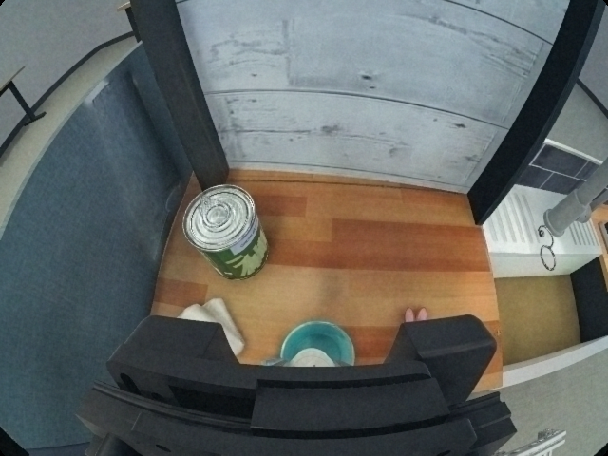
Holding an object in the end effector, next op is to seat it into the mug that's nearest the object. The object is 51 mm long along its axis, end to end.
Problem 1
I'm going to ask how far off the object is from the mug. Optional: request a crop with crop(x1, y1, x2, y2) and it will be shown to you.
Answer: crop(230, 290, 370, 430)
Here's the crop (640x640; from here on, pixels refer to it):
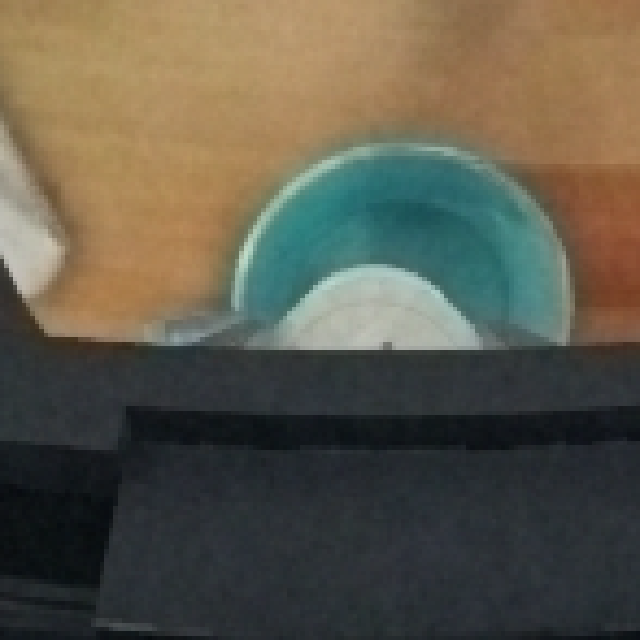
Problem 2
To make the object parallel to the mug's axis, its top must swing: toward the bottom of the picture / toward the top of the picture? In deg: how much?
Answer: Can't tell exactly from this view: somewhere between 54.0° up and 31.0° down. A closer look or another angle would help.
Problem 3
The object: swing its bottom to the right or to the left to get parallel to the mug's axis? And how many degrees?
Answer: Can't tell exactly from this view: probably between 66.0° left and 15.0° right. A closer look or another angle would help.
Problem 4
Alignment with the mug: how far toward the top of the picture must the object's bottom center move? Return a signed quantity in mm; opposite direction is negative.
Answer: 8
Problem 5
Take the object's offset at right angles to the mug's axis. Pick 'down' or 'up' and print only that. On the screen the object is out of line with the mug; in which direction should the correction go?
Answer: up
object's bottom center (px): x=374, y=348
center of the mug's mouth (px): x=403, y=302
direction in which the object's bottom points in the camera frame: [0.03, 0.41, 0.91]
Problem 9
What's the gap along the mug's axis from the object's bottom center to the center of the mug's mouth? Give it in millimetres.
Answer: Hard to tell when looking along the axis: roughly 0 to 14 mm. A look from the side would help.
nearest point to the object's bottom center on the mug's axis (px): x=403, y=302
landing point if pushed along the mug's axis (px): x=374, y=347
